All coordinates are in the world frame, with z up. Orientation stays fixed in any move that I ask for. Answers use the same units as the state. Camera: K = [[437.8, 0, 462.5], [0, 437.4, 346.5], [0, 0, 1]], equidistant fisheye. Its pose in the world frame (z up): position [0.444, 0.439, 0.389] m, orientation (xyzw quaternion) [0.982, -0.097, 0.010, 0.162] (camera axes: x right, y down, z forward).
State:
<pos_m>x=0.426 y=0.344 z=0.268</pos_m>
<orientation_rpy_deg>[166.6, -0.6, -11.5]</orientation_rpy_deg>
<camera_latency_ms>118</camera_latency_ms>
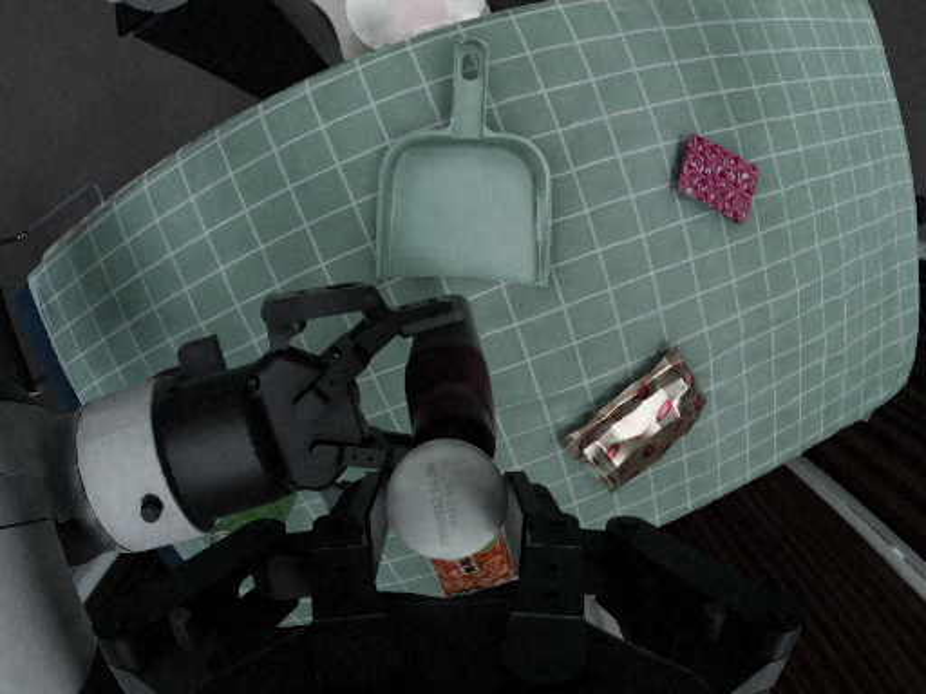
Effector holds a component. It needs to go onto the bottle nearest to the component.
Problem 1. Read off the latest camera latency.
118 ms
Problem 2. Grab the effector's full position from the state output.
x=0.426 y=0.344 z=0.268
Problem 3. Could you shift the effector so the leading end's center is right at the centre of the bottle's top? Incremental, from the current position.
x=0.004 y=0.003 z=-0.027
